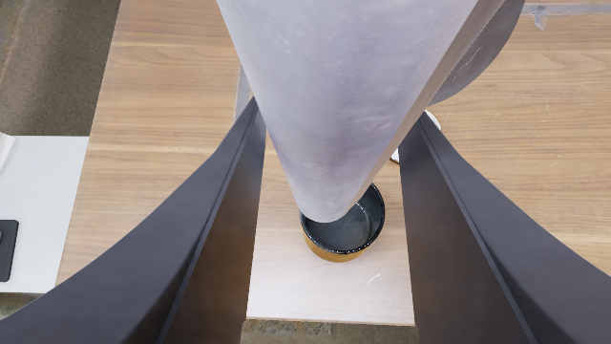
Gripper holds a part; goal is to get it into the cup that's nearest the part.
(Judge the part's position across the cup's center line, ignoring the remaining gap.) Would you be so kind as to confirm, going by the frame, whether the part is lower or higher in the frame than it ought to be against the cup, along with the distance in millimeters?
Lower, 12.4 mm
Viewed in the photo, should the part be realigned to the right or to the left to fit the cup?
Right
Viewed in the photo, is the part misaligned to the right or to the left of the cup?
Left
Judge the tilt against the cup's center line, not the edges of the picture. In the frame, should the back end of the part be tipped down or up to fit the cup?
up
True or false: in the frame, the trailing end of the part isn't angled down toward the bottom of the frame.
False
